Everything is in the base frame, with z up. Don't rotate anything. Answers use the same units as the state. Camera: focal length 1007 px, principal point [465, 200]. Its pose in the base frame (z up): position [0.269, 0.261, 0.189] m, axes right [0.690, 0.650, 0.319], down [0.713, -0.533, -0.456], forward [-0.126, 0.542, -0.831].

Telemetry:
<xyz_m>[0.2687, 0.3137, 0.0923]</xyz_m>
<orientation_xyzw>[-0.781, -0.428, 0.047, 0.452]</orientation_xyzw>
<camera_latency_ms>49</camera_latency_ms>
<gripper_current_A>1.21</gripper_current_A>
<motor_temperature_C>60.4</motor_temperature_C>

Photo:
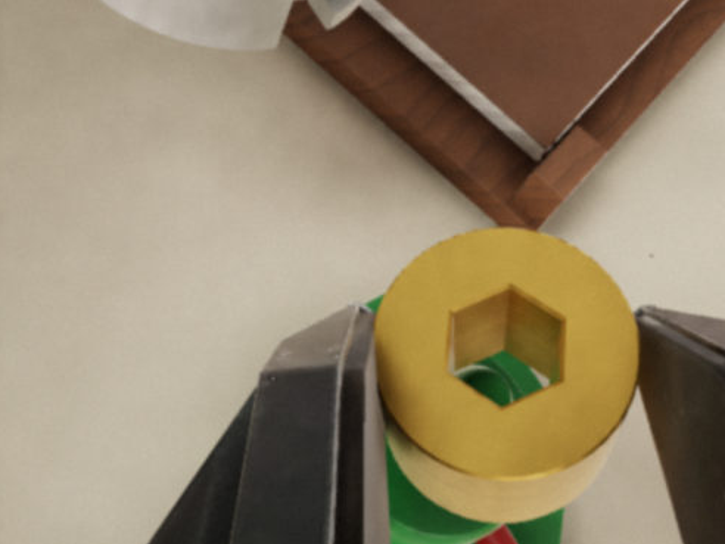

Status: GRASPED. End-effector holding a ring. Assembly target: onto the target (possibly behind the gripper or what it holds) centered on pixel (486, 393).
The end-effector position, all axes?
[0.2687, 0.3137, 0.0923]
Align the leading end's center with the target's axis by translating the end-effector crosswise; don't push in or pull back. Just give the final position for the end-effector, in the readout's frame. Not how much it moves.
[0.2671, 0.3160, 0.0923]
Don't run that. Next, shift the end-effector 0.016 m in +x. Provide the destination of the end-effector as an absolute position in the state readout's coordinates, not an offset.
[0.2847, 0.3137, 0.0923]
